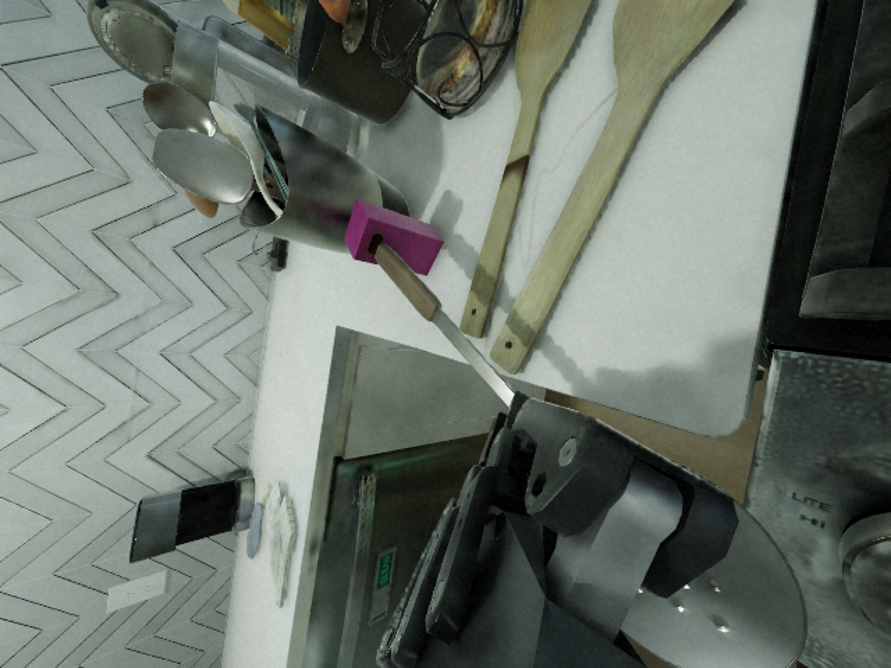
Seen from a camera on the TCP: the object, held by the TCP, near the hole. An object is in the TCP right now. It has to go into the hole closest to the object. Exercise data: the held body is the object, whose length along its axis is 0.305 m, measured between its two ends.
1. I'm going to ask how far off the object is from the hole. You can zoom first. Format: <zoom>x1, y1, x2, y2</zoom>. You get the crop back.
<zoom>290, 180, 430, 320</zoom>
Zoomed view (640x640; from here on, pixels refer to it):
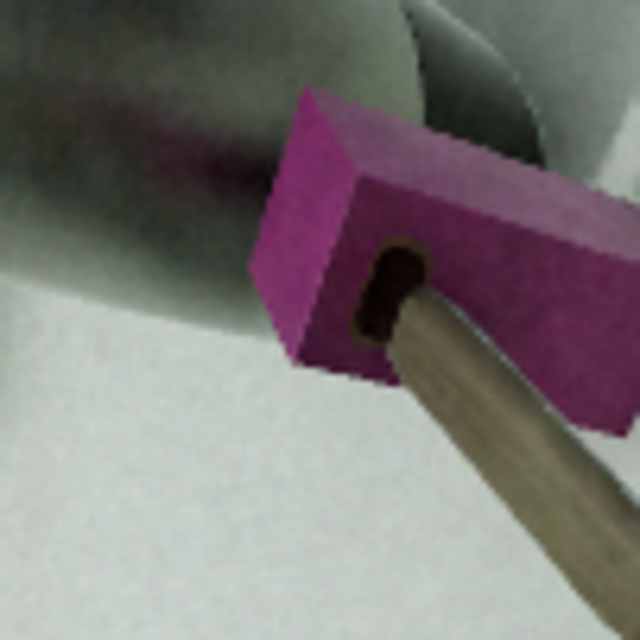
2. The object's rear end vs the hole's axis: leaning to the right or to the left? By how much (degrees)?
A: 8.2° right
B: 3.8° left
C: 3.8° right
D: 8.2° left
A
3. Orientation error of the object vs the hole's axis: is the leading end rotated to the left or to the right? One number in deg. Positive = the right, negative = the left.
-8.2
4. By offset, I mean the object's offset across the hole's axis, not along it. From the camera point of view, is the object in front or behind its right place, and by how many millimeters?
Behind, 5 mm
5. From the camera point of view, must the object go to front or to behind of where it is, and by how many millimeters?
To front, 5 mm
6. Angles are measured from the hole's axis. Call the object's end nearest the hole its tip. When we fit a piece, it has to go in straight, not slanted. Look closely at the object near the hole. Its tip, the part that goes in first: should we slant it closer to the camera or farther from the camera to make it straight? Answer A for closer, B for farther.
B
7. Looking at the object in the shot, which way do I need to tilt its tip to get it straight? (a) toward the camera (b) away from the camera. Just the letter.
b
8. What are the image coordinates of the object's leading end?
[409, 321]
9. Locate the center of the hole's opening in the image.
[390, 295]
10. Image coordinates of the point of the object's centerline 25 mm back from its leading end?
[466, 385]
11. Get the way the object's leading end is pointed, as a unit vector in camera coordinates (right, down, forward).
[-0.56, -0.64, 0.53]
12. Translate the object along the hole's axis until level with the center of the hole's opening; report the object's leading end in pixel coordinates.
[404, 312]
